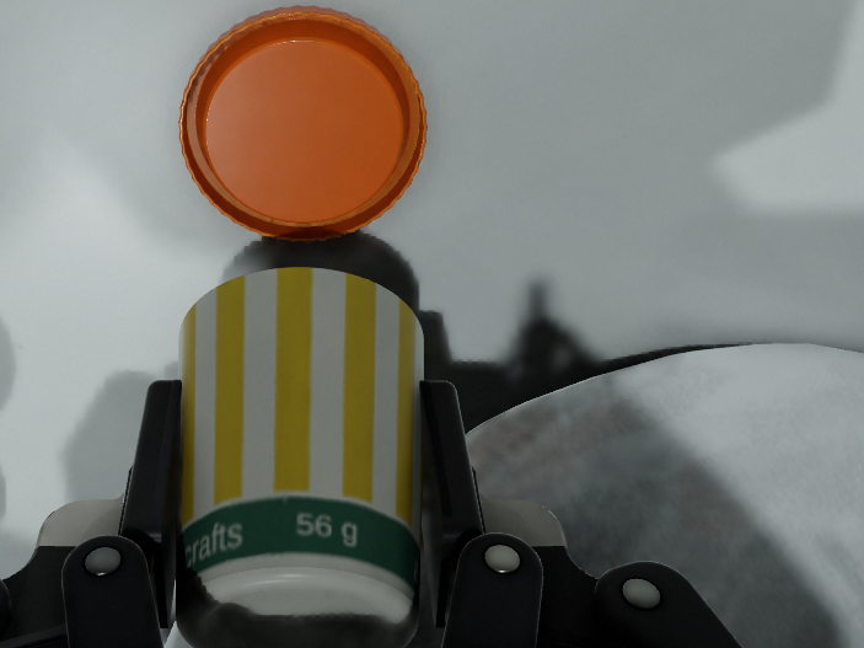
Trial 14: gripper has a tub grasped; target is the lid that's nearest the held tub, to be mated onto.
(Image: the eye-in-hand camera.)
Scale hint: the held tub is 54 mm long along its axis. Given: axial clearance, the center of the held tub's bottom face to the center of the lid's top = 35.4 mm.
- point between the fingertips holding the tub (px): (300, 416)
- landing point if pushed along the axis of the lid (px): (302, 254)
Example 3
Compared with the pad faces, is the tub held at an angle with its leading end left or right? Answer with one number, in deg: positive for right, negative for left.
1
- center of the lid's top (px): (302, 135)
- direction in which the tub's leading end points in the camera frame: [0.01, -0.72, 0.69]
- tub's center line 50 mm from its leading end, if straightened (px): (298, 540)
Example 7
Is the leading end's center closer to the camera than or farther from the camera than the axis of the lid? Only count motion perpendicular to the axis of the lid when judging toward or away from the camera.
farther
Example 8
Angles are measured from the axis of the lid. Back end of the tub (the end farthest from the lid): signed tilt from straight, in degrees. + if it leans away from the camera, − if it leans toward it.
19°
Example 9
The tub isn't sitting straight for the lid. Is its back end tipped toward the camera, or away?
Away
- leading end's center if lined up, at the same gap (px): (301, 213)
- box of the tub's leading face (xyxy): [178, 266, 423, 414]
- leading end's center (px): (301, 346)
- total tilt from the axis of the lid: 19°
